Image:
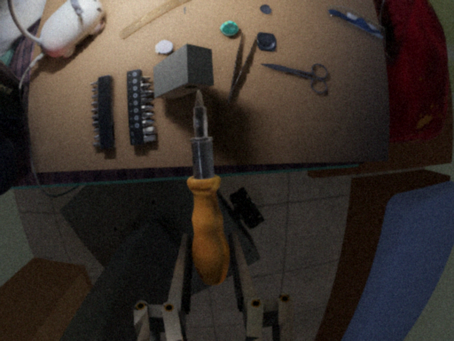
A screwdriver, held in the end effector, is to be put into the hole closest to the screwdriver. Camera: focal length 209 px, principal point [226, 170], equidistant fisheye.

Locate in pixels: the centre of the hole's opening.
[190, 87]

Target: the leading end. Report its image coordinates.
[198, 90]

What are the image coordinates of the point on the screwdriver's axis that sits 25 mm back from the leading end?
[200, 120]

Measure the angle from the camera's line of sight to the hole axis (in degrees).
77.2

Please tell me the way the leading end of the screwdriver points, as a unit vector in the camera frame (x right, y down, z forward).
[-0.05, -0.98, -0.20]

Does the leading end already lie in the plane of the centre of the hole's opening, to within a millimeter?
No

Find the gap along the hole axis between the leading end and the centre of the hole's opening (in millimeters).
8

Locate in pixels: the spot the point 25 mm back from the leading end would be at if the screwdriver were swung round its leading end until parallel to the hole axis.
[200, 120]

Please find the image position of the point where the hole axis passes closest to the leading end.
[191, 95]

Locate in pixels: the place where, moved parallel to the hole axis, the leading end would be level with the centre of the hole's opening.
[198, 81]

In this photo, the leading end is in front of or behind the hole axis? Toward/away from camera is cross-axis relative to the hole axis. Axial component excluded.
In front

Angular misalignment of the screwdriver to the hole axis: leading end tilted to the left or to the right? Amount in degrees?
0.7° right
